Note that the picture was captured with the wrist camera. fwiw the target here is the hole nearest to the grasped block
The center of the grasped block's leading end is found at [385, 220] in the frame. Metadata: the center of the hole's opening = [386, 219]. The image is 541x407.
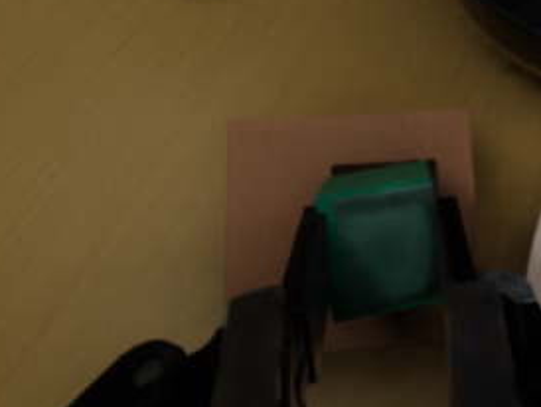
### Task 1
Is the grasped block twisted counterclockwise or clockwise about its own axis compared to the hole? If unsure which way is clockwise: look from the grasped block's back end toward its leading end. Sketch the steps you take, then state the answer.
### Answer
Across its leading end, its midline runs from [335, 229] to [434, 211]
Matched to the hole, that would run from [334, 223] to [435, 217]
So it's rolled about 7° counterclockwise
=> counterclockwise
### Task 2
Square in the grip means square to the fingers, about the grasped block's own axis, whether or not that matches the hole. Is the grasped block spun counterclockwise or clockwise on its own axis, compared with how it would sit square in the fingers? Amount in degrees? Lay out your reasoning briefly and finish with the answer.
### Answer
Across its leading end, its midline runs from [335, 229] to [434, 211]
Square in the fingers, that would run from [334, 224] to [435, 216]
So it's rolled about 5° counterclockwise
=> counterclockwise, 5 deg
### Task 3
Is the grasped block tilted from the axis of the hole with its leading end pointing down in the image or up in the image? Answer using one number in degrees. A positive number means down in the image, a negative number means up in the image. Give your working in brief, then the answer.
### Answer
Leading end at [385, 220]
20 mm back along its center line: [383, 242]
If it were straight, that would be at [384, 231]
The difference has a component of 11.0 px down in the image
At about 3.67 px/mm, that's 11.0 / 3.67 = 3.0 mm
Its back end leans asin(3.0 / 20) = 9° that way, so its leading end points up in the image
=> -9
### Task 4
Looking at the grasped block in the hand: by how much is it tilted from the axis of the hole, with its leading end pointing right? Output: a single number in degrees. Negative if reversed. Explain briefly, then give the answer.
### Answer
Leading end at [385, 220]
20 mm back along its center line: [383, 242]
If it were straight, that would be at [384, 231]
The difference has a component of 1.2 px left
At about 3.48 px/mm, that's 1.2 / 3.48 = 0.3 mm
Its back end leans asin(0.3 / 20) = 1° that way, so its leading end points right
=> 1
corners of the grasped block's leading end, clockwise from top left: [326, 176], [426, 159], [443, 263], [343, 282]
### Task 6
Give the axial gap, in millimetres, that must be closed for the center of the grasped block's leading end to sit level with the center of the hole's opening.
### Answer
Unclear when looking along the axis: probably 0 to 17 mm. A side view would settle it.
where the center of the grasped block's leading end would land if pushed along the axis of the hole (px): [385, 218]
